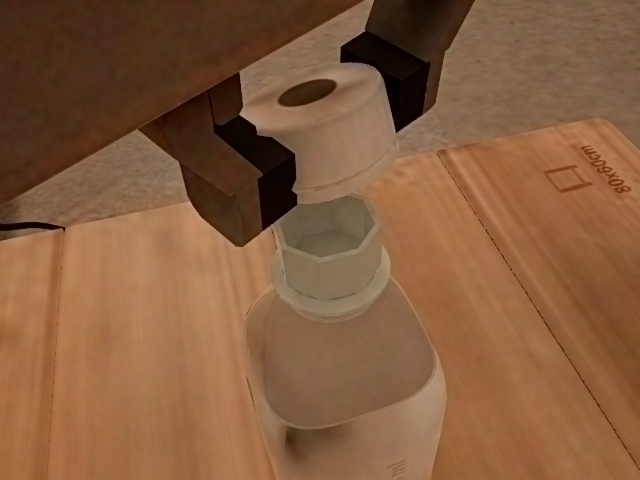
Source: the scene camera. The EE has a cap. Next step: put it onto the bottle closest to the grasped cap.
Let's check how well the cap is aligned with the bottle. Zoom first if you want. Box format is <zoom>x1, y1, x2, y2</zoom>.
<zoom>200, 50, 460, 310</zoom>
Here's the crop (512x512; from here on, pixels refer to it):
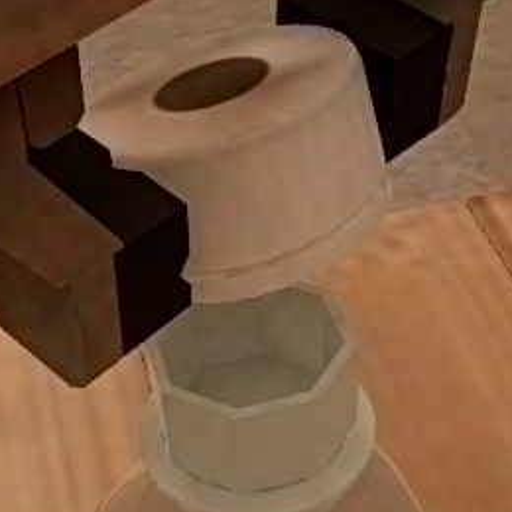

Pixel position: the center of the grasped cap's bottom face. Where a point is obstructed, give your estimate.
(254, 225)

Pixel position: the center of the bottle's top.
(247, 338)

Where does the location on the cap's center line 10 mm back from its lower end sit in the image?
(230, 146)

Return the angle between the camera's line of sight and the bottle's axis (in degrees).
46

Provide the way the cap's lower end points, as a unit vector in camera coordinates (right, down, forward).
[0.27, 0.79, 0.55]

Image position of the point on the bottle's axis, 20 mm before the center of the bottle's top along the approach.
(236, 207)

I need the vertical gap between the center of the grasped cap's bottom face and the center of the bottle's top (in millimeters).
16

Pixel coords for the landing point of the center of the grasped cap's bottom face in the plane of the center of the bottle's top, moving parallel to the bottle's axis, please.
(262, 330)

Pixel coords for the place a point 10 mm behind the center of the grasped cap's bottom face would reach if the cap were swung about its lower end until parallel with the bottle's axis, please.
(249, 152)

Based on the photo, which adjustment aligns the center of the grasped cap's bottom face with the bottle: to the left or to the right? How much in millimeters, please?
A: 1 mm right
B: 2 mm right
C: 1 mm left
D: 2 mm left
D

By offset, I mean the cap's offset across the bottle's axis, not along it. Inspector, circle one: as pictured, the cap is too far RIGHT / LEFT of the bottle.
Right

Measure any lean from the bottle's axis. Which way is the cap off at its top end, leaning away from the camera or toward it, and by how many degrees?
Away from the camera, 11°

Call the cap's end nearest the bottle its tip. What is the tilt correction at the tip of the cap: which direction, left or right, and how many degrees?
Left, 12°

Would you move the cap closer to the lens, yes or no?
Yes

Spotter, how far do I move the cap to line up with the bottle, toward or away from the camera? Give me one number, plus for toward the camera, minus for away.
+1 mm
